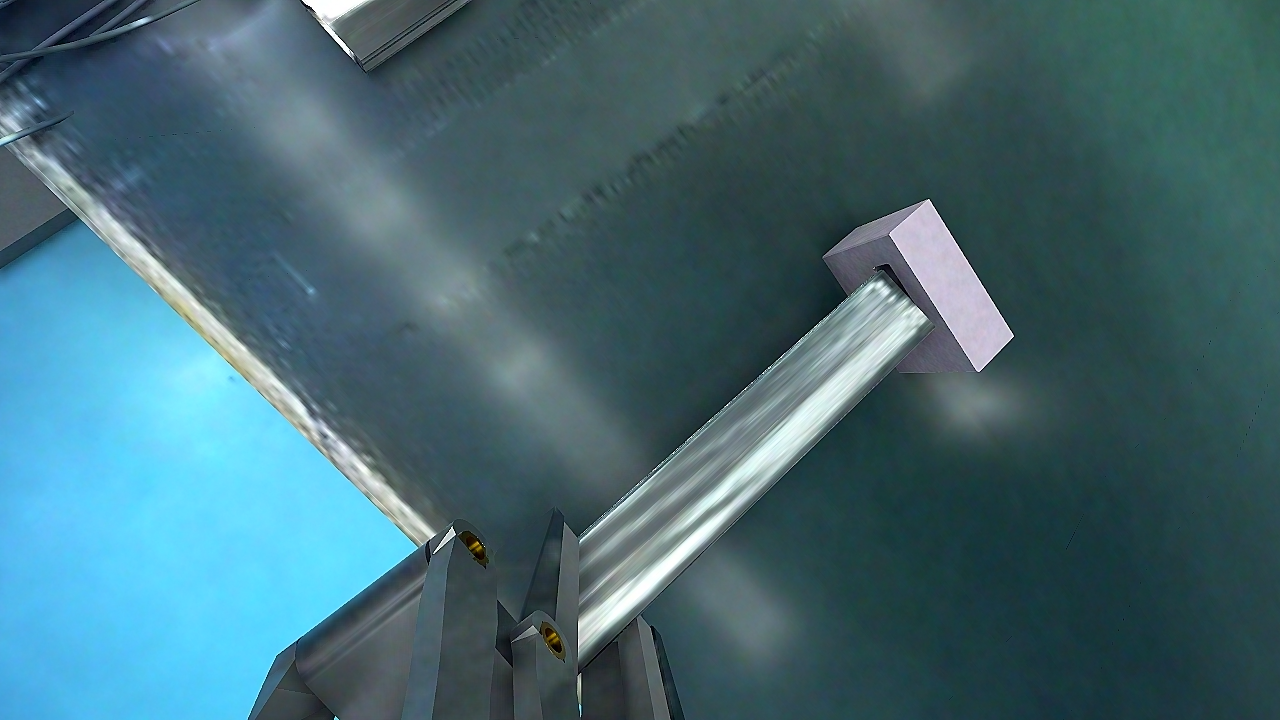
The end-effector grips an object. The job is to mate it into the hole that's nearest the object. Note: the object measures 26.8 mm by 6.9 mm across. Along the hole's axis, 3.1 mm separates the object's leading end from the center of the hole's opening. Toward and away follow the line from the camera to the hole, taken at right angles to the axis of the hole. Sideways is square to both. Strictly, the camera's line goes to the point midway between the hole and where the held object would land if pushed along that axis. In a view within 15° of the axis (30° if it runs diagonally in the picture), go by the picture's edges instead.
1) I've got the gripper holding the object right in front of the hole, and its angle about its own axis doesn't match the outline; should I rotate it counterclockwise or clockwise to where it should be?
Rotate it 14° clockwise.

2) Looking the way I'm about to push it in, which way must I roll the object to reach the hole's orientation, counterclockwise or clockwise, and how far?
Clockwise, 14°.

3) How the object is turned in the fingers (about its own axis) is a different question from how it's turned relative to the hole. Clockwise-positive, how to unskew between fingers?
+13°

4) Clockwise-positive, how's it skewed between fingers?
-13°

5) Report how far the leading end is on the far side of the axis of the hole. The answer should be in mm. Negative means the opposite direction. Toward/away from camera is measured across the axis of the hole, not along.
-3.3

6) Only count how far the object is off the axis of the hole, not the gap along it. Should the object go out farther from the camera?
Yes

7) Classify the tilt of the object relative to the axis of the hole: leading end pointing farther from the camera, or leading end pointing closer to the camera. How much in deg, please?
farther, 1 degree

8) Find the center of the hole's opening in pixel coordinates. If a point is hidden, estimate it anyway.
(901, 297)

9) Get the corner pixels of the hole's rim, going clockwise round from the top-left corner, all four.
(872, 267), (888, 263), (930, 328), (912, 330)

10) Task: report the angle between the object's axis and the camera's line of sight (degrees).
52 degrees

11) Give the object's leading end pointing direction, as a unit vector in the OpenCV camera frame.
[0.75, -0.61, 0.25]

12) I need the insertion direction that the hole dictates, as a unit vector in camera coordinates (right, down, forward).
[0.75, -0.61, 0.24]

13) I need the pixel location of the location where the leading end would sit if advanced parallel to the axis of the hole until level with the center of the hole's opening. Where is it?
(908, 296)

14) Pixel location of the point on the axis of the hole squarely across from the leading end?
(895, 302)
